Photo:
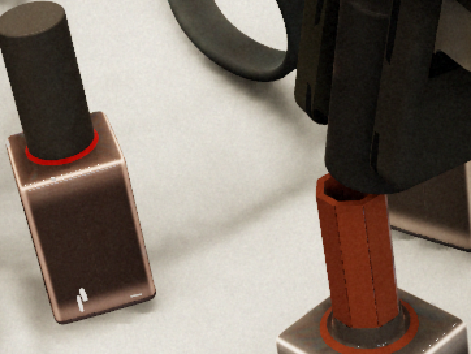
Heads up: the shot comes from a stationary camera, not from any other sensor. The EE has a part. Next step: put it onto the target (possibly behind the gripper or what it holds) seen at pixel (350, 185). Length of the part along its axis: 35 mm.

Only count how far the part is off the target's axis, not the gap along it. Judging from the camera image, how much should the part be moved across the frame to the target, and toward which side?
4.6 mm toward the left
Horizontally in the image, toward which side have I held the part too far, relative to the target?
The right.
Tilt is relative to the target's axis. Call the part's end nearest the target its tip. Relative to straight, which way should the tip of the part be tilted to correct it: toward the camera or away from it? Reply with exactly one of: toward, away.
toward
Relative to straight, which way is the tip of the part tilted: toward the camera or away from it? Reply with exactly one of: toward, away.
away
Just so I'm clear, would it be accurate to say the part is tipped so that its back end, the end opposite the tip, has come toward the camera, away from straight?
Yes
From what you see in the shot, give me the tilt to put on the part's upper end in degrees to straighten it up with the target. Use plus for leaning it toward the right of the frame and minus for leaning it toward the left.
-10.7°
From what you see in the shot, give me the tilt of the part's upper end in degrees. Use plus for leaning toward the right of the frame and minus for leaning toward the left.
10.7°
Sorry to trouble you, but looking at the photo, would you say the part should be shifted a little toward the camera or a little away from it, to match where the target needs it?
away
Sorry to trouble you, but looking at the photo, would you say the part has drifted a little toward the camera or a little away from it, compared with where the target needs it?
toward
